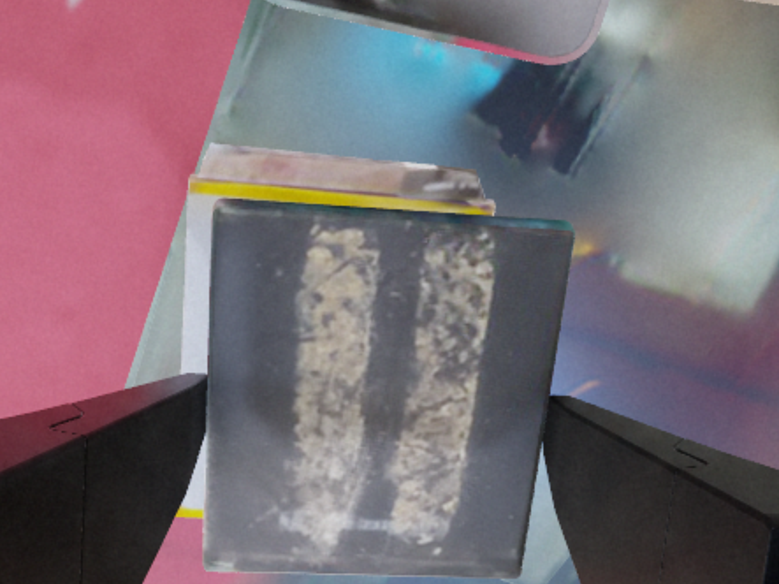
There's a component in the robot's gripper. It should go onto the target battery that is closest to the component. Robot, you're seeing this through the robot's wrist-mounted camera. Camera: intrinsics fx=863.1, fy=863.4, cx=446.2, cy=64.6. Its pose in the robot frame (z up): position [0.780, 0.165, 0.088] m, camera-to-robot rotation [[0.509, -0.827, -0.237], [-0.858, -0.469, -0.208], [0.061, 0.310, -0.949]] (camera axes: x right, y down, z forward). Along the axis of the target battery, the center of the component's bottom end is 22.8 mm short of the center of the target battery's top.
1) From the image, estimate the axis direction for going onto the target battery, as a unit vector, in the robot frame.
[0.00, 0.00, -1.00]
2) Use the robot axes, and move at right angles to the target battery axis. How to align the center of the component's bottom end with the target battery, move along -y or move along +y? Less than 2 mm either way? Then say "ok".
+y
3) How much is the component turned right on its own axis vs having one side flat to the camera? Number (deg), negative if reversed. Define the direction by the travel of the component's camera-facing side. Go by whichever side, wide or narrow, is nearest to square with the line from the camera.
4
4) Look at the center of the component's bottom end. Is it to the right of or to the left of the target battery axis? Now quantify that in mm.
11 mm right
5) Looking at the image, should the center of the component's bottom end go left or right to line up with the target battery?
Left
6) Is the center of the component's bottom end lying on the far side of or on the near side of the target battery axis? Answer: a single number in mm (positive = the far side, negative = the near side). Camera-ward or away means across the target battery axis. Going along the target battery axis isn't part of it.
-13
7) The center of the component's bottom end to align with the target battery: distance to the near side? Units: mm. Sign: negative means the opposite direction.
-13
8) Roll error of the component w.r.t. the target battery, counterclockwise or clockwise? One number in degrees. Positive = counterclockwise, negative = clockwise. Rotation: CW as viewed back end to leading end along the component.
1
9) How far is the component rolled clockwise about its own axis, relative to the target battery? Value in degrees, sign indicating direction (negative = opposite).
-1
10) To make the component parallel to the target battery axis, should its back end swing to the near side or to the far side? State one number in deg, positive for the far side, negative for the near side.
1
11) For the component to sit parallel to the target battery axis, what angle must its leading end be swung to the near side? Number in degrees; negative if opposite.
1
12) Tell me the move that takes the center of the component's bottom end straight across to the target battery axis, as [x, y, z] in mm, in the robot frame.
[-16.3, 4.1, 0.0]
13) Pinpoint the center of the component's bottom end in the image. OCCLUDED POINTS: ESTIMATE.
(380, 394)
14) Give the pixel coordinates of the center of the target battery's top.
(326, 371)
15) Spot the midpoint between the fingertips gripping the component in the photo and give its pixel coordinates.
(387, 404)
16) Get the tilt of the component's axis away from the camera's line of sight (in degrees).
38
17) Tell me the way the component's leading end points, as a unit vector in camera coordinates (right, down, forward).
[-0.07, -0.29, 0.95]
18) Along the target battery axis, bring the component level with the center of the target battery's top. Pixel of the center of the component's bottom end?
(381, 320)
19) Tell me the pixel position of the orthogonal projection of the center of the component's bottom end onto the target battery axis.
(317, 451)
